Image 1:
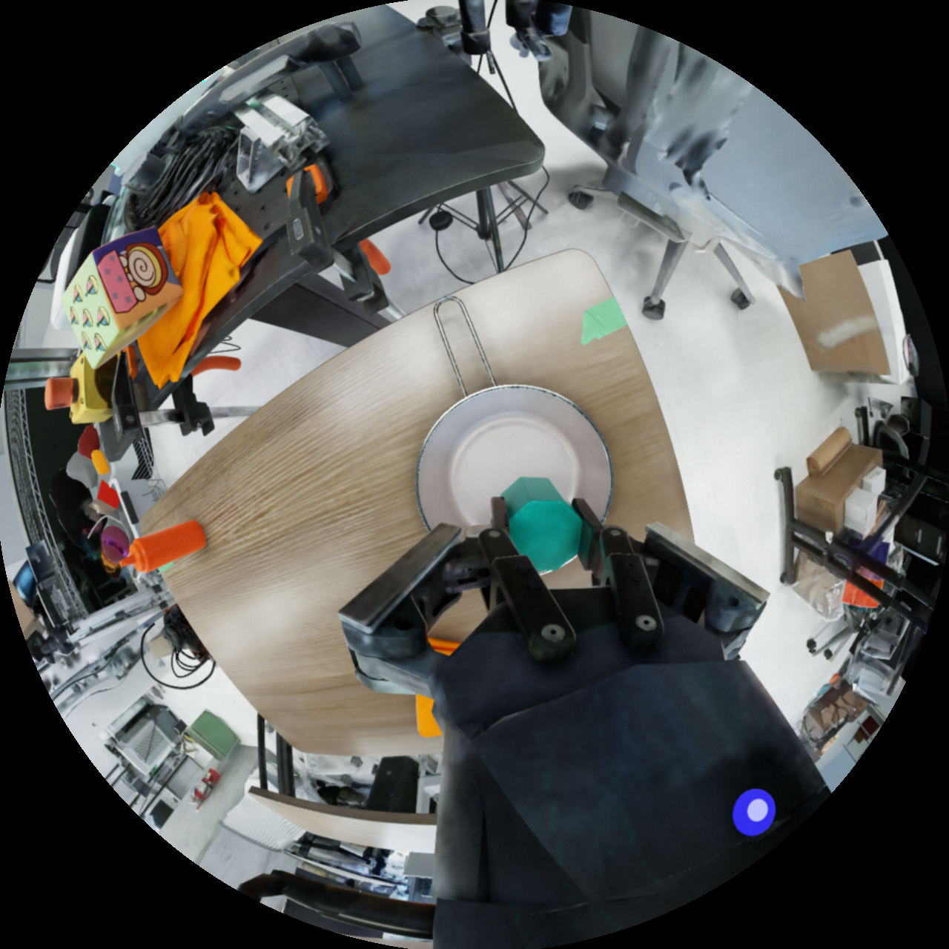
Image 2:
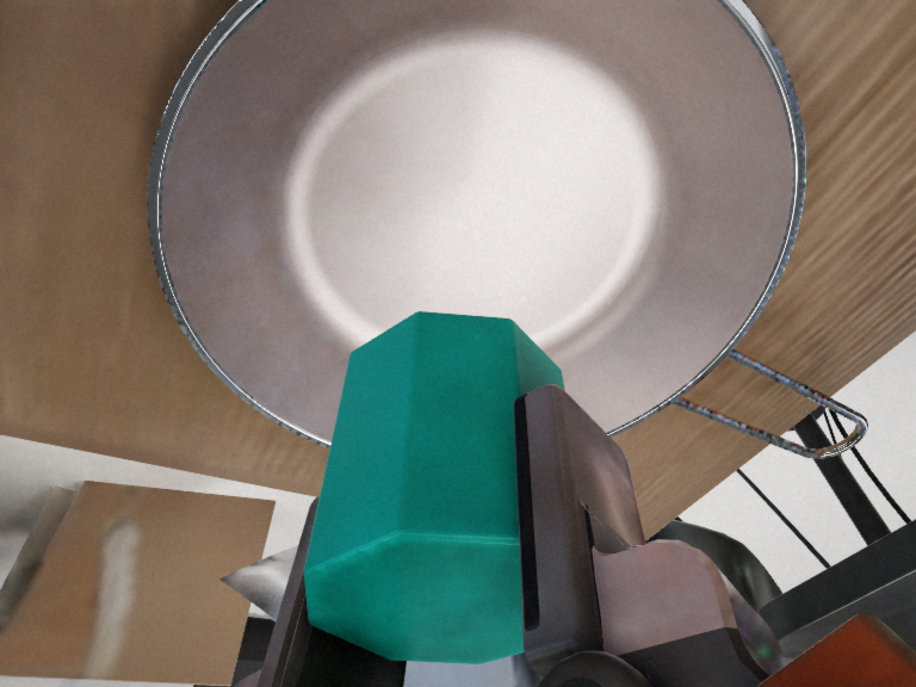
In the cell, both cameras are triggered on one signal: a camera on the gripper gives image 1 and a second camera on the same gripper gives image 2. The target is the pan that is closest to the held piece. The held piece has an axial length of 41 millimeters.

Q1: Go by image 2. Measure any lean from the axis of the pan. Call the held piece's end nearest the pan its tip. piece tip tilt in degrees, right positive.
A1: 5
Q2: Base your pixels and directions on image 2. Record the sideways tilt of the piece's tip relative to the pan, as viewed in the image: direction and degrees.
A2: Right, 5°
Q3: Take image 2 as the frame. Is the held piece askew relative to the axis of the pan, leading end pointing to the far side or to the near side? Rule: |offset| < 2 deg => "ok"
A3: ok
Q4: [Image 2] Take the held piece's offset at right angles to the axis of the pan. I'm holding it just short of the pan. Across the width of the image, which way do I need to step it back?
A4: To the right.
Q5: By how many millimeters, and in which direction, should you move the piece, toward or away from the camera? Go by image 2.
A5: 1.4 mm toward the camera
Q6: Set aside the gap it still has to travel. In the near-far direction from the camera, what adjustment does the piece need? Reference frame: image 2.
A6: Move it nearer the camera.
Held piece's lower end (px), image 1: (531, 507)
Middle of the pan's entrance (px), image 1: (515, 488)
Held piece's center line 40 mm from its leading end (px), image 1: (544, 536)
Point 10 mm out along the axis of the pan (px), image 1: (516, 492)
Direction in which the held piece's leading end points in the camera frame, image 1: [0.02, -0.26, 0.97]
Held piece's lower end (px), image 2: (452, 390)
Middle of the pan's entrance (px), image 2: (481, 285)
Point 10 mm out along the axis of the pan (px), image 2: (487, 313)
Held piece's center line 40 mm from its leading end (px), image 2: (448, 605)
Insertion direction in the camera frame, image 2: [-0.07, -0.67, 0.74]
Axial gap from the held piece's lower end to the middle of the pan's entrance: 28.9 mm
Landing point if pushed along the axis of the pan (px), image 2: (443, 295)
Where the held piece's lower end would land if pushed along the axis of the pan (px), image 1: (527, 494)
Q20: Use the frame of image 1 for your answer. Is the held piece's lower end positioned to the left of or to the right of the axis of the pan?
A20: Right
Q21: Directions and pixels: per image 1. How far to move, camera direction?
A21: 5.6 mm toward the camera.
